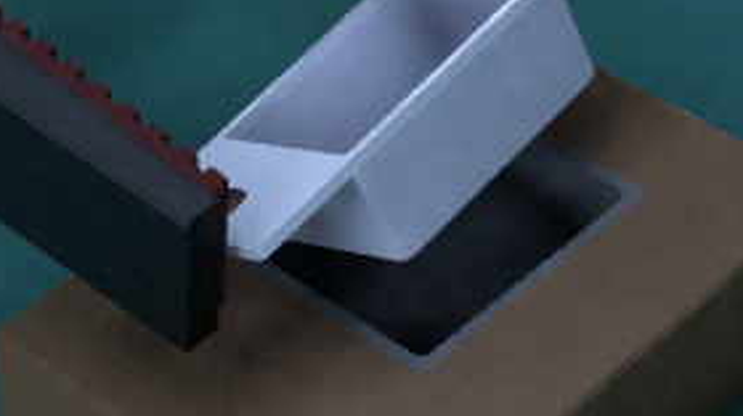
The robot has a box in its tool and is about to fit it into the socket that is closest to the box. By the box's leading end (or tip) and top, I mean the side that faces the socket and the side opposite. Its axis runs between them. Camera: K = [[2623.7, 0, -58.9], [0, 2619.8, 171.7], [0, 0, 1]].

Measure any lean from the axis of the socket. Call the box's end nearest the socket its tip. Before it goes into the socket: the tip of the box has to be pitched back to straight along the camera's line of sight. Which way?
Away from the lens
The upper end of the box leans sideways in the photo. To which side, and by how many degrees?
Left, 27°
